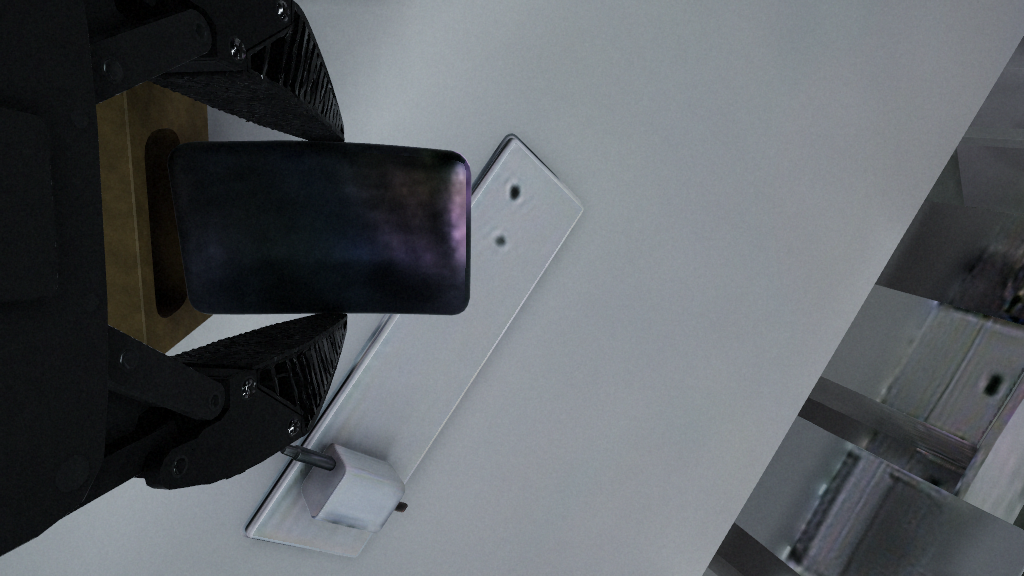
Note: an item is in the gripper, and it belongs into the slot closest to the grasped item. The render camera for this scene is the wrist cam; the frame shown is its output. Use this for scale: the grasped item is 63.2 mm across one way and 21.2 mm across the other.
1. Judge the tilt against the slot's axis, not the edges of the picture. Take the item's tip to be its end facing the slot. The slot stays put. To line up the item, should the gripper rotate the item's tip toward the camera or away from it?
Rotate the tip 4° toward the camera.
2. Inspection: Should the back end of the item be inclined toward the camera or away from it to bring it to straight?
The back end should be inclined 4° away from the camera.
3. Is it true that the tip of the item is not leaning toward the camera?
Yes
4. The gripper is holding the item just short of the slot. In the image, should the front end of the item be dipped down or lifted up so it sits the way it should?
up
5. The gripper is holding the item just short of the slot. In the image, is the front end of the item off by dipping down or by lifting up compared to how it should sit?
down
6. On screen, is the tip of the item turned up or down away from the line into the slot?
down
